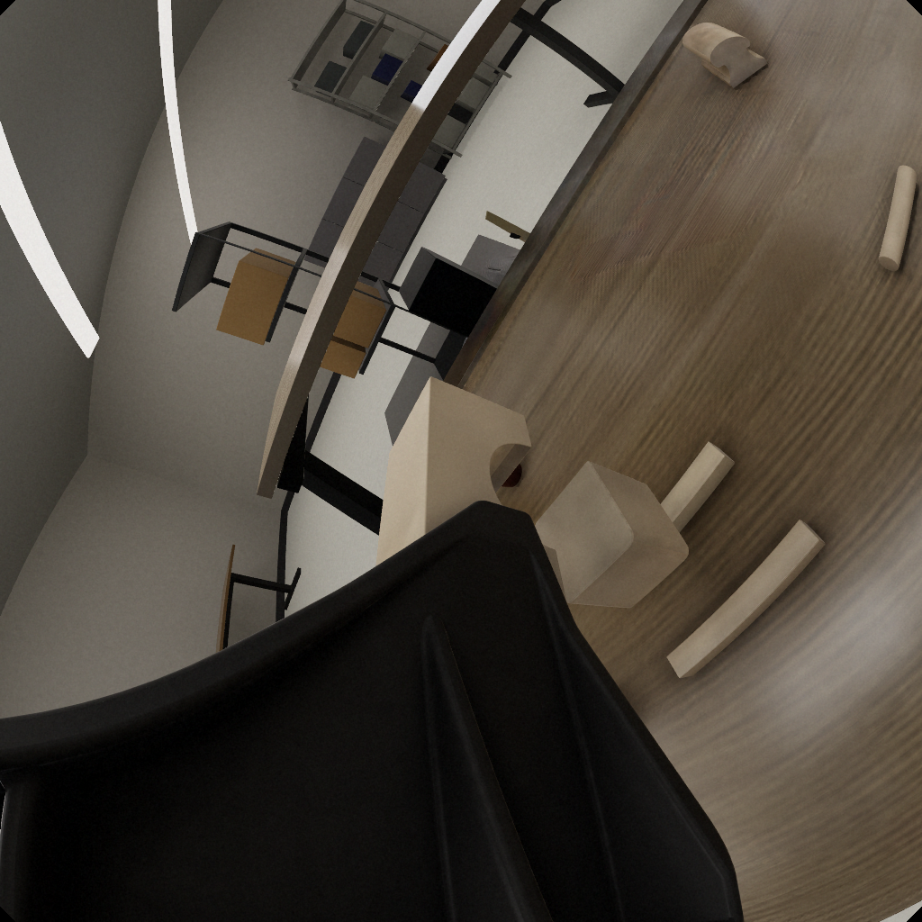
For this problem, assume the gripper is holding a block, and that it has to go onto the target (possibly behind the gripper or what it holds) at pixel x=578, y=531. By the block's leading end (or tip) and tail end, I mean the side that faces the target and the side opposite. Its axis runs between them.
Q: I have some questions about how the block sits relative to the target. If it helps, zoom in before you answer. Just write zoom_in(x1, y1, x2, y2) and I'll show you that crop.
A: zoom_in(280, 330, 690, 740)
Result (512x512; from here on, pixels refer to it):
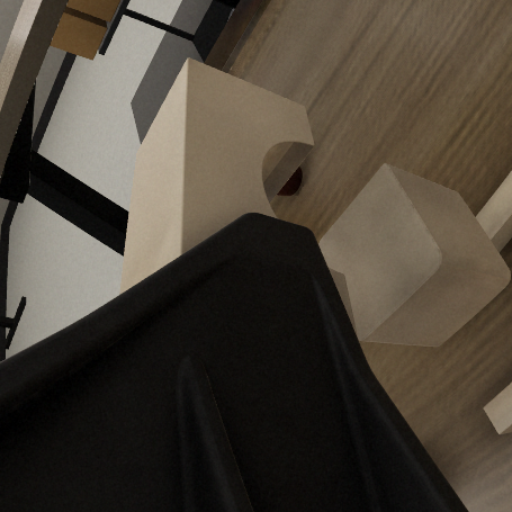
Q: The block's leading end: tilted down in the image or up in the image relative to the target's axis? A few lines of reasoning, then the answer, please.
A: Leading end at [288, 252]
20 mm back along its center line: [195, 223]
If it were straight, that would be at [200, 231]
The difference has a component of 6.8 px up in the image
At about 5.52 px/mm, that's 6.8 / 5.52 = 1.2 mm
Its tail end leans asin(1.2 / 20) = 3° that way, so its leading end points down in the image
So: Down
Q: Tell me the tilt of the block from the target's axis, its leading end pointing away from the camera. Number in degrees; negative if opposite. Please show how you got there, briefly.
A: If it were straight, the block would be seen about 53° from end-on
It's seen about 62° from end-on
Its tail end leans 62 - 53 = 9° away from the camera, so its leading end points towards the camera
So: -9
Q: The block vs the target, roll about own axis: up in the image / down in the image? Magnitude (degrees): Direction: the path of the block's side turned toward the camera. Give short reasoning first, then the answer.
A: Across its leading end, its midline runs from [252, 291] to [329, 205]
Matched to the target, that would run from [253, 296] to [328, 200]
So it's rolled about 6° down in the image
So: Down, 6°
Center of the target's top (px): [373, 250]
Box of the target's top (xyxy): [315, 160, 446, 343]
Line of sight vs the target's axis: 45°
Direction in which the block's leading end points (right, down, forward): [0.89, 0.32, 0.33]
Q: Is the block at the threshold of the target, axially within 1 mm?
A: No
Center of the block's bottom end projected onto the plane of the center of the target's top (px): [368, 269]
